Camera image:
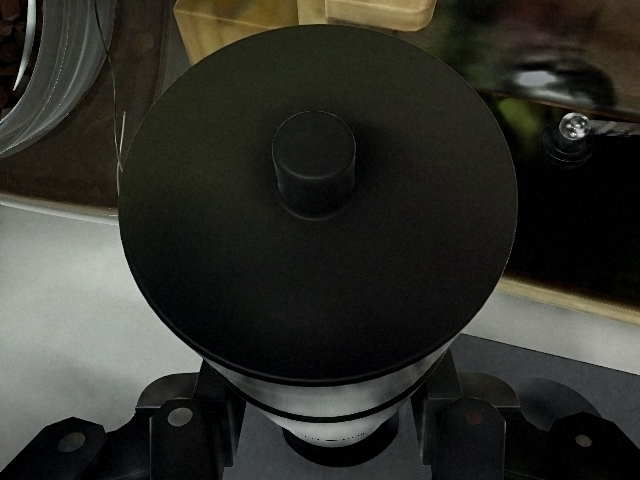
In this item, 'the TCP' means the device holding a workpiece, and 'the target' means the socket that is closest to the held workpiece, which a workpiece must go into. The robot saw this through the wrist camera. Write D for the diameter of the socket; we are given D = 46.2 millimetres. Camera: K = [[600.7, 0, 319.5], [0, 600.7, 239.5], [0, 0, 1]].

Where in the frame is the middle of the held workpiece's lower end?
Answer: (331, 380)
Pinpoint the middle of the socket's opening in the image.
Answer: (338, 395)
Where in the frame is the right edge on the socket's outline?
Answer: (406, 394)
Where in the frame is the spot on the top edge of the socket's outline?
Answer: (337, 330)
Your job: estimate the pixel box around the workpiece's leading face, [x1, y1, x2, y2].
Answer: [268, 319, 395, 447]
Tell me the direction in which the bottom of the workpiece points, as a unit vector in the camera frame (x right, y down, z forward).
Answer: [0.03, 0.36, 0.93]
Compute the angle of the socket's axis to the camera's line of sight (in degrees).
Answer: 13°
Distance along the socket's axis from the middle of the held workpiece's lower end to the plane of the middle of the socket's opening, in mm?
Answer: Hard to tell when looking along the axis: about 0 to 21 mm. A side view would settle it.
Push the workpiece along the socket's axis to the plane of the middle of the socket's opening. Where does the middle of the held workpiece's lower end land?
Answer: (332, 383)
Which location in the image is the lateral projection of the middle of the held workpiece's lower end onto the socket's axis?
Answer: (338, 393)
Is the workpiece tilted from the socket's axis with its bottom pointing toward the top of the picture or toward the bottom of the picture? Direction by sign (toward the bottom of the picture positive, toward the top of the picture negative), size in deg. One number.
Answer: -6
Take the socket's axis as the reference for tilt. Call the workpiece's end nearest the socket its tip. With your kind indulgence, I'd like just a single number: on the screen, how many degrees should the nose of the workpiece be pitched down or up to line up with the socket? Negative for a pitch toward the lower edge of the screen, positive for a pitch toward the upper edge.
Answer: -6°
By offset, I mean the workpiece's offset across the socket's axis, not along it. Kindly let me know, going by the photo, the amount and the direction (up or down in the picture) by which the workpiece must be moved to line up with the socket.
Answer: Down, 4.2 mm
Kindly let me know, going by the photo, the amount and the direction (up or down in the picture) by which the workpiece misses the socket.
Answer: Up, 4.2 mm
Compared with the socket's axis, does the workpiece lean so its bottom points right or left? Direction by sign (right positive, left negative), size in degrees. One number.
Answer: -1
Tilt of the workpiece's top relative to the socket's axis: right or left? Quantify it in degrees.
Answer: Right, 1°
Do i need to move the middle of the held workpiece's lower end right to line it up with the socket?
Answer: Yes
